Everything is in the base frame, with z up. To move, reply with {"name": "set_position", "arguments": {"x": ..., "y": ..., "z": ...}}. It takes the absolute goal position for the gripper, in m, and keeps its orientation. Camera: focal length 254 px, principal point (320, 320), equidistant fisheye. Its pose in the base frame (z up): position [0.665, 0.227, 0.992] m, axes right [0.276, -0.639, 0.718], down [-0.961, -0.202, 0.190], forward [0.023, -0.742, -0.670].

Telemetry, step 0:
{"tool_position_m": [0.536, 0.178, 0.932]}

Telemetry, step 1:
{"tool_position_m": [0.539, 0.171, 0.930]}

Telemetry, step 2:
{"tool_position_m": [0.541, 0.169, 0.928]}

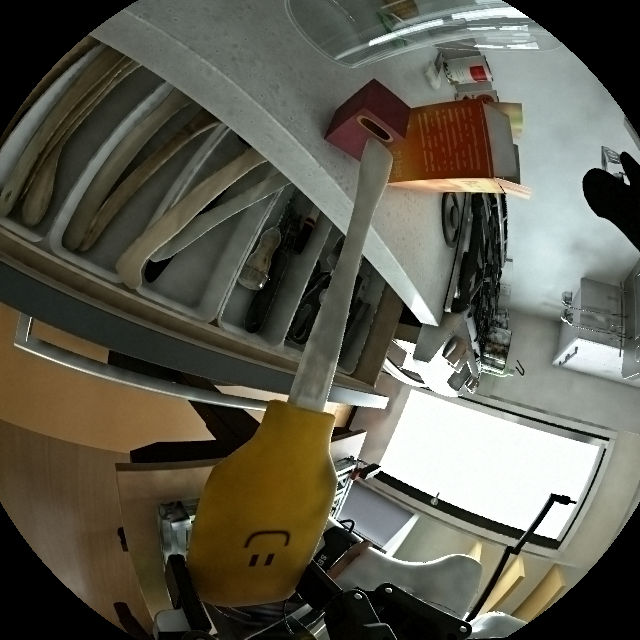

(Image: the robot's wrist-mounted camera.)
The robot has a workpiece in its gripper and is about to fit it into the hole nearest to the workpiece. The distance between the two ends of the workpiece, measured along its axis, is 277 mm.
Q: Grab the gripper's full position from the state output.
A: [0.541, 0.169, 0.928]
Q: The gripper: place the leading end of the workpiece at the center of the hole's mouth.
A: {"name": "set_position", "arguments": {"x": 0.550, "y": 0.179, "z": 0.928}}
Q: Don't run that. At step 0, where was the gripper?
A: [0.536, 0.178, 0.932]
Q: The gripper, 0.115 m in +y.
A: {"name": "set_position", "arguments": {"x": 0.541, "y": 0.284, "z": 0.928}}
